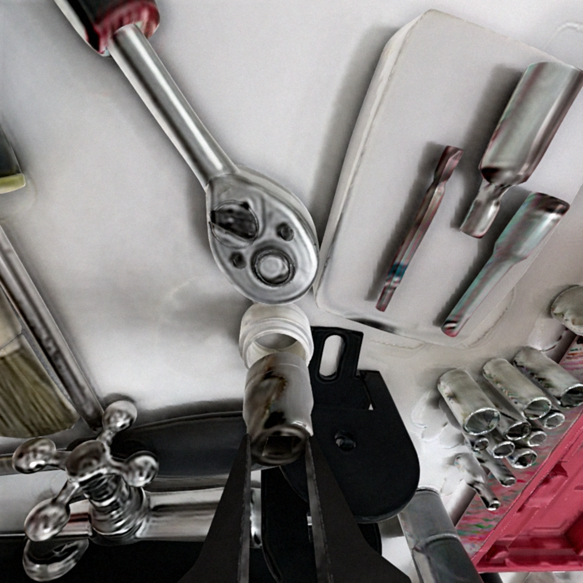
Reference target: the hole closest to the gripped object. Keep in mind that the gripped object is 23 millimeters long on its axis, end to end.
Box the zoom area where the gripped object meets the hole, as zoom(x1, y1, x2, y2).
zoom(150, 260, 380, 490)
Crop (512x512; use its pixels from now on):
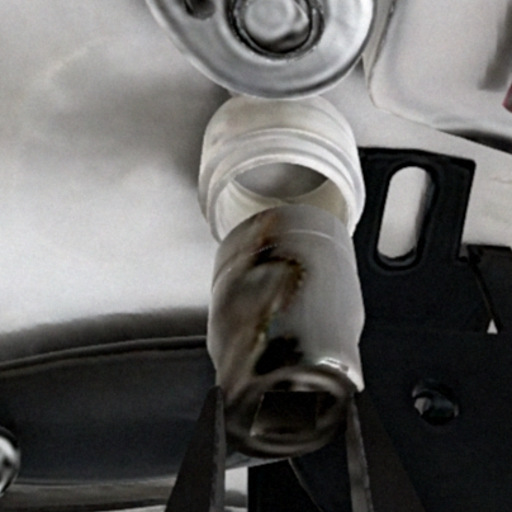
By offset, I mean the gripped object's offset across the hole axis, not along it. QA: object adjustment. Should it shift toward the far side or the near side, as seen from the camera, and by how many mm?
Far side, 5 mm
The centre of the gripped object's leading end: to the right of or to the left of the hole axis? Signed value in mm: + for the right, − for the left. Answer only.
0
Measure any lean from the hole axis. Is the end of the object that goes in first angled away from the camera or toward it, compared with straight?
toward
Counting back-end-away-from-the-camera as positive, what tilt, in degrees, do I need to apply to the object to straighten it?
-4 degrees
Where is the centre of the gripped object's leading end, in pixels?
[281, 256]
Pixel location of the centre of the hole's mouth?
[282, 217]
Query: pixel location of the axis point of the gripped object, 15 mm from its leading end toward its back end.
[285, 347]
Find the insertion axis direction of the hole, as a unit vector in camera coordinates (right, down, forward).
[-0.08, -0.43, 0.90]
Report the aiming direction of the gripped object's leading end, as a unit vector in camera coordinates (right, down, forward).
[-0.08, -0.49, 0.87]
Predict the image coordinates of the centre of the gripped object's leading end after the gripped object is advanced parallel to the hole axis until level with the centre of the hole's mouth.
[277, 193]
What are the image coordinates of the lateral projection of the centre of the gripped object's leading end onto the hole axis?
[286, 282]
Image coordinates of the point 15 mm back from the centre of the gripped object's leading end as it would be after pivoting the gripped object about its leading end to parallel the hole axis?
[286, 341]
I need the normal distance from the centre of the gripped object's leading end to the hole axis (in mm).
5 mm
